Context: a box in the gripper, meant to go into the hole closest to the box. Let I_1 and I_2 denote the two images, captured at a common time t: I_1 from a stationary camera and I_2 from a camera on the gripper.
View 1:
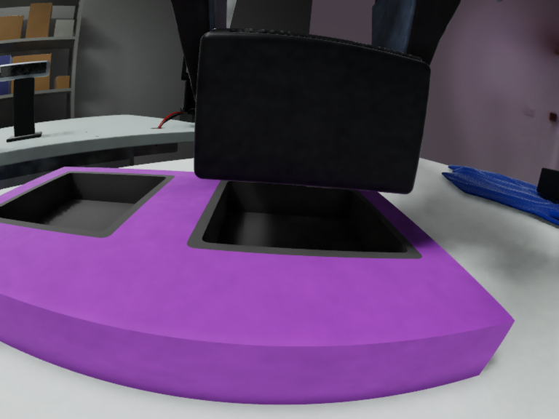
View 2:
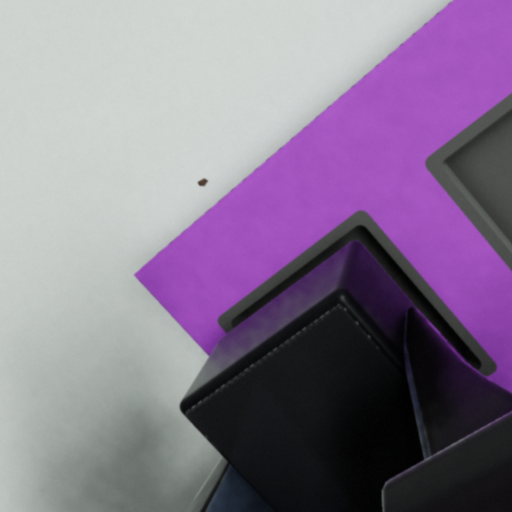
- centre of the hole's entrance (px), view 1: (299, 208)
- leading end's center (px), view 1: (297, 163)
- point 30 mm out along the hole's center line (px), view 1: (311, 110)
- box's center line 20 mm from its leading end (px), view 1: (304, 93)
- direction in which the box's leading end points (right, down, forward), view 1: [-0.09, 0.93, 0.35]
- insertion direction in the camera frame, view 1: [-0.10, 0.93, 0.35]
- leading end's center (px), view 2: (347, 361)
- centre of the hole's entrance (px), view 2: (352, 343)
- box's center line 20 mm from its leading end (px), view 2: (337, 410)
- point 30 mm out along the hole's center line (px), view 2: (337, 411)
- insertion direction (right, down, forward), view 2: [0.18, -0.29, 0.94]
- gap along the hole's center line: 1.44 cm
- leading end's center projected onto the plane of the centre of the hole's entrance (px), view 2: (353, 332)
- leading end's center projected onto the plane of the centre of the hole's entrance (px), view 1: (292, 210)
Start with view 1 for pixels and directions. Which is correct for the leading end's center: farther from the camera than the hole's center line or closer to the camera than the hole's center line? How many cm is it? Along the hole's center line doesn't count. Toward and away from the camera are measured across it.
0.27 cm closer
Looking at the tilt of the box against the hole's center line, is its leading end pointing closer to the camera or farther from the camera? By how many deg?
0°
